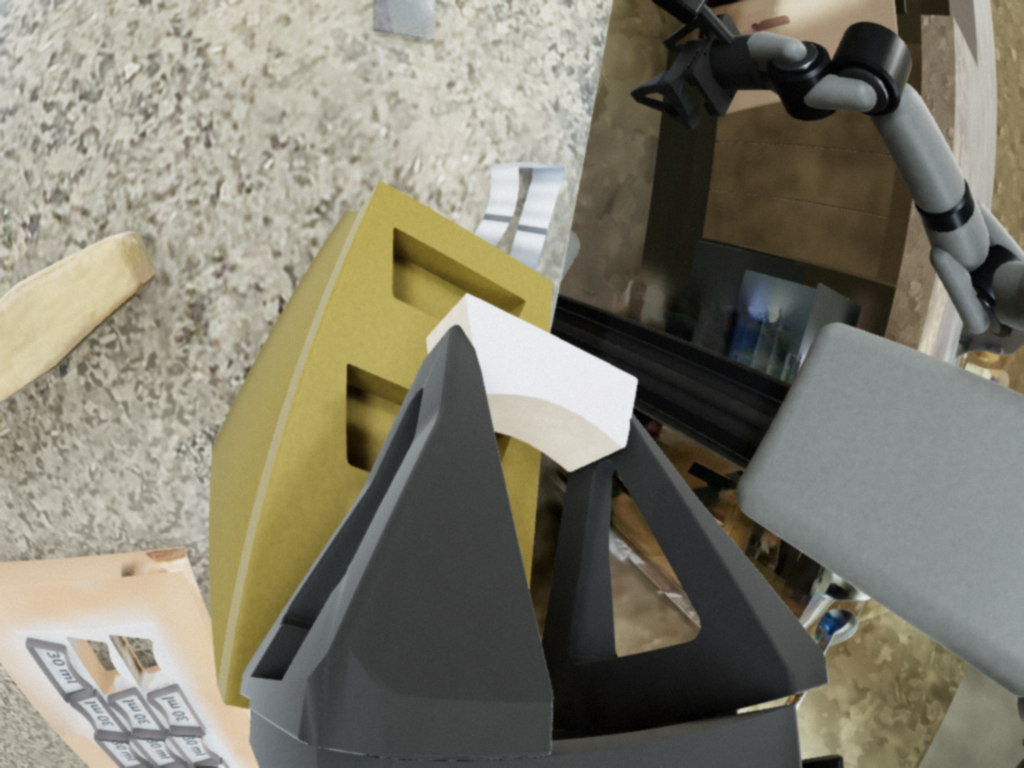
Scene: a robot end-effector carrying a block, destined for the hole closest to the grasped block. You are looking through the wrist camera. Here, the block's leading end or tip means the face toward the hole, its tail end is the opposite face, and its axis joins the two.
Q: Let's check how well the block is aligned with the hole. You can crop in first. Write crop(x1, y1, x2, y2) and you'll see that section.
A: crop(290, 240, 640, 590)
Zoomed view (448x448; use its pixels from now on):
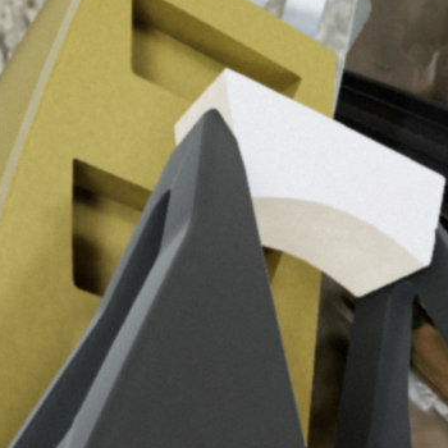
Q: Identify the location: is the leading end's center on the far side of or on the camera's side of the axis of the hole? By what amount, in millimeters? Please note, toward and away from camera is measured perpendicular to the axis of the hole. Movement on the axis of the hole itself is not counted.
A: Far side, 8.8 mm
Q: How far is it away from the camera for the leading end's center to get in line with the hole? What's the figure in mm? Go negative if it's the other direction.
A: -8.8
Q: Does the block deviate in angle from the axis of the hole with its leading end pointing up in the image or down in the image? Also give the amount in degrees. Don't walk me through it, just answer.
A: Down, 5.1°
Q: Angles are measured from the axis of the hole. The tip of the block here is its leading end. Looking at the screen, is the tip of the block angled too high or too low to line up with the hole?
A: Too low
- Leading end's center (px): [284, 220]
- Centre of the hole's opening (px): [176, 259]
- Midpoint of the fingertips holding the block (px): [307, 178]
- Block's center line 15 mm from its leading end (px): [335, 185]
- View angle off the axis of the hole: 32.5°
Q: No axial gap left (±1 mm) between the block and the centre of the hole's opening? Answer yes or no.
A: No
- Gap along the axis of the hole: 24.6 mm
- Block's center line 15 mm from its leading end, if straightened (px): [340, 192]
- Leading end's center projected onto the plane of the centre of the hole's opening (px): [213, 255]
